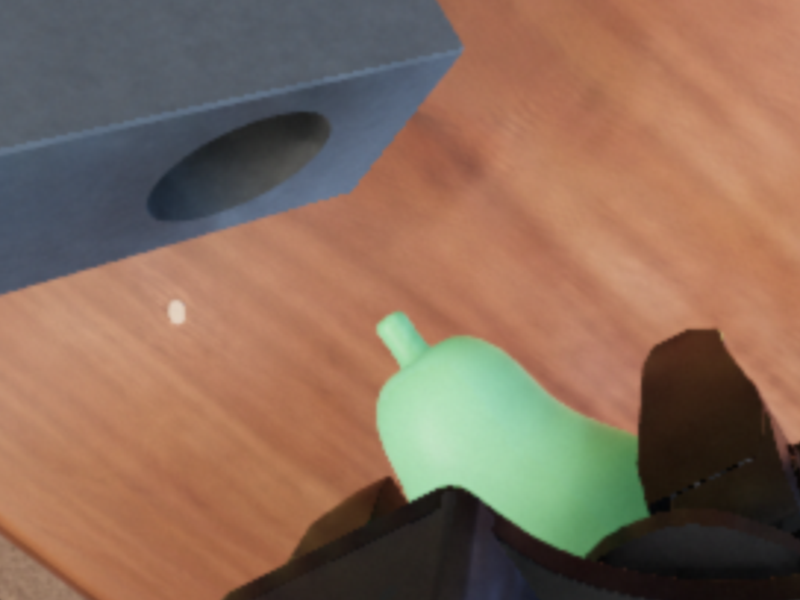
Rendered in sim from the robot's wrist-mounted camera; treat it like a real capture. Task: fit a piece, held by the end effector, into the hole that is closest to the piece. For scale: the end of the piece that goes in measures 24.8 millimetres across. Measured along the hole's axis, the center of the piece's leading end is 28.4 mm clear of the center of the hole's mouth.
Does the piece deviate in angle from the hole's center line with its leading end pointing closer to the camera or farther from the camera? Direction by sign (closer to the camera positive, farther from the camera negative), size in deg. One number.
5
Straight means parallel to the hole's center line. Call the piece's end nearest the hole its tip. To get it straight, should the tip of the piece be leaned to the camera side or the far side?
Lean it 5° to the far side.
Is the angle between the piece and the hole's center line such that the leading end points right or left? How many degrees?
left, 6 deg
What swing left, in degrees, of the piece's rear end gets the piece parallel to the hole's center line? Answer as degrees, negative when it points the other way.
6
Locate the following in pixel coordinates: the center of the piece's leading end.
(387, 317)
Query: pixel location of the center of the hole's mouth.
(241, 168)
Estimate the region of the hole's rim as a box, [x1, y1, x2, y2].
[146, 112, 330, 221]
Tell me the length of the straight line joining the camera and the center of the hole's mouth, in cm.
18.1 cm
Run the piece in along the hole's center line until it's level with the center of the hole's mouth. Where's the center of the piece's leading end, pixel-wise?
(287, 139)
